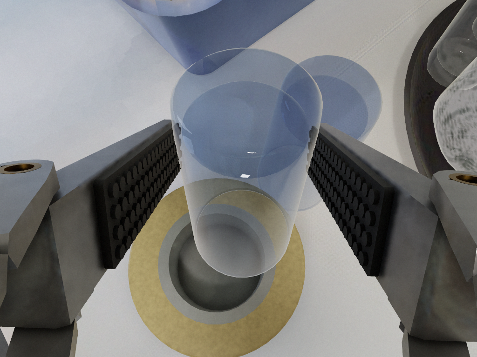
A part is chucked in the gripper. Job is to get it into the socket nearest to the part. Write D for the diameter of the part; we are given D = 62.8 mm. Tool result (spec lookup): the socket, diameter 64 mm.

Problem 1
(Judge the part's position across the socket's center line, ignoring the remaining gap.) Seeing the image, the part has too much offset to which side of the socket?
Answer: The right
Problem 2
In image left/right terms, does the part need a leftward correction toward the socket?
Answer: Yes
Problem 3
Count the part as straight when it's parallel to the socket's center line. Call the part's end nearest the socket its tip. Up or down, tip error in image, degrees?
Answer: Down 11°
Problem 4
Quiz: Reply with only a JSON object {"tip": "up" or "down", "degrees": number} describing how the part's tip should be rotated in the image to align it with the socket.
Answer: {"tip": "up", "degrees": 11}
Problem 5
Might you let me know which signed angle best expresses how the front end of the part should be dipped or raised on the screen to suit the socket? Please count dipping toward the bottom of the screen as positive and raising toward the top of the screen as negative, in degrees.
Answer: -11°
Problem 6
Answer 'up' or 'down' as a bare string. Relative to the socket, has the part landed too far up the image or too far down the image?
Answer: up
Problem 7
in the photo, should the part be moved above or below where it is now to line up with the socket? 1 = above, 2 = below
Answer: 2
